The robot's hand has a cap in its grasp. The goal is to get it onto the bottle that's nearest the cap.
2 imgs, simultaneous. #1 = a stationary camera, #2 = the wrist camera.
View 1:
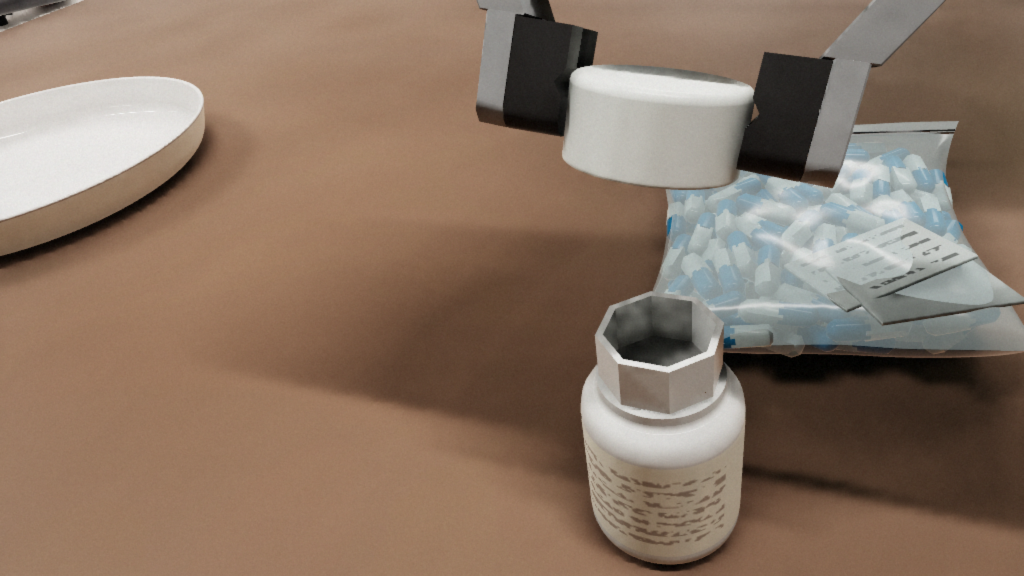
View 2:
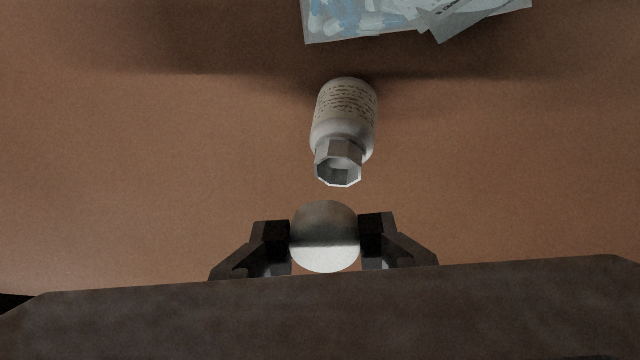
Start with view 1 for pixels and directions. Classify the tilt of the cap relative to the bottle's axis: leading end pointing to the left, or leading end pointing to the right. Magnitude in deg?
10° left

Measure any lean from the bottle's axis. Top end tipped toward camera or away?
away

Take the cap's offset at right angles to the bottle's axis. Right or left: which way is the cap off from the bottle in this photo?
It's off to the left.

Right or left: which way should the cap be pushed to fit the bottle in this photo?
It should be pushed to the right.

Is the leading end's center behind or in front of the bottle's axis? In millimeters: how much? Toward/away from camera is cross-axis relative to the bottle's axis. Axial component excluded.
3.4 mm behind

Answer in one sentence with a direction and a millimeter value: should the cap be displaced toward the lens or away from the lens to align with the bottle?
It should be displaced 3.4 mm toward the lens.

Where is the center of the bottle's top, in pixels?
(658, 329)

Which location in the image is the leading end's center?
(649, 164)

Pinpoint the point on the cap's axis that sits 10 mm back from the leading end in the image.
(658, 104)

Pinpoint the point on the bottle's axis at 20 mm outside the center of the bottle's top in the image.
(656, 240)

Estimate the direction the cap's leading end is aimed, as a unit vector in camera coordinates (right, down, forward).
[-0.07, 0.91, 0.41]

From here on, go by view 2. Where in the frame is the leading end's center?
(325, 225)

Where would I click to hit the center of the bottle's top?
(337, 172)

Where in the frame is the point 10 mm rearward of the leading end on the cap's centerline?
(324, 241)

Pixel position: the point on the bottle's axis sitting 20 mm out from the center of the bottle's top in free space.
(332, 205)

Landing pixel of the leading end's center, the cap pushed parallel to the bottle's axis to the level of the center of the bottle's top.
(333, 167)

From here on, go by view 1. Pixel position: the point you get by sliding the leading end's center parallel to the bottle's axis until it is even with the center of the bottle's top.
(654, 318)
